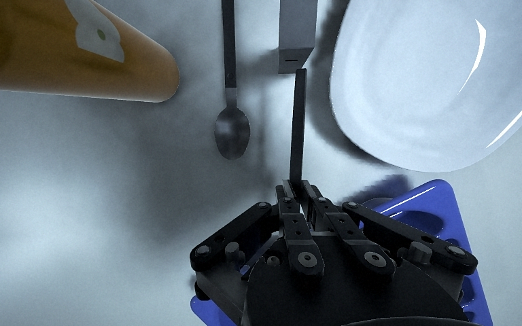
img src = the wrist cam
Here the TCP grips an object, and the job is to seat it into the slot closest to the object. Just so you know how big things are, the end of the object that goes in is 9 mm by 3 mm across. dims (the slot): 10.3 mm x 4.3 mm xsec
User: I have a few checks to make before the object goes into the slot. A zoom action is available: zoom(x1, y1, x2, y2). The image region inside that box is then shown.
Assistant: zoom(250, 30, 350, 130)
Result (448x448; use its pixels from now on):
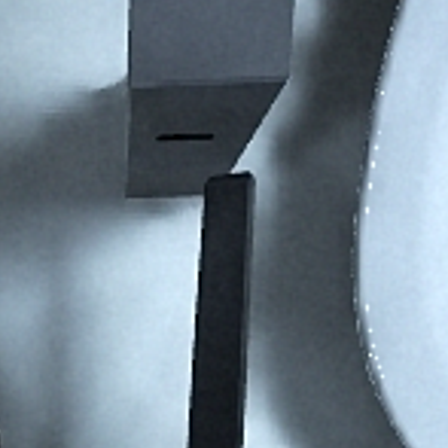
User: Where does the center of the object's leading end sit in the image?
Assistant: [230, 173]
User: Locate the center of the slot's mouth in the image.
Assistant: [186, 137]
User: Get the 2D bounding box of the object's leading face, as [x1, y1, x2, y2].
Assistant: [204, 168, 257, 178]
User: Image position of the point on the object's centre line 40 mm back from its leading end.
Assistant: [216, 410]
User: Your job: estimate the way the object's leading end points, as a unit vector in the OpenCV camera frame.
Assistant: [0.00, -0.96, -0.28]
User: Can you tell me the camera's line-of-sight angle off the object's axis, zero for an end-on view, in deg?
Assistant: 78°
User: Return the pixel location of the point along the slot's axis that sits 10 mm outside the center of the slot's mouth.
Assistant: [183, 200]
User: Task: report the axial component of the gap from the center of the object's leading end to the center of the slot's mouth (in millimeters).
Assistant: 6.7 mm
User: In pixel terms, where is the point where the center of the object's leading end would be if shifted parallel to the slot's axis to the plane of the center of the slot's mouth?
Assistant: [232, 129]
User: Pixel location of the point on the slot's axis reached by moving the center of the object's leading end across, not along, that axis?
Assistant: [184, 179]
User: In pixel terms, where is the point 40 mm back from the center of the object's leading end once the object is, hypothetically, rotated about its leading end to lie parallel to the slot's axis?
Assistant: [218, 410]
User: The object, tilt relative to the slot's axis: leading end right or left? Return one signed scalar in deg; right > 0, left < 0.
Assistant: 1
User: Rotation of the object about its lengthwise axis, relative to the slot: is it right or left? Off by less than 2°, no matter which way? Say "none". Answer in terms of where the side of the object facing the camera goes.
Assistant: left
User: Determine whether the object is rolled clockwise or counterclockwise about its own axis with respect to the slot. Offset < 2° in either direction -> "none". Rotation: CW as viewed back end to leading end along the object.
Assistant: counterclockwise
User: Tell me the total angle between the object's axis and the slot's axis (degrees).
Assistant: 1°
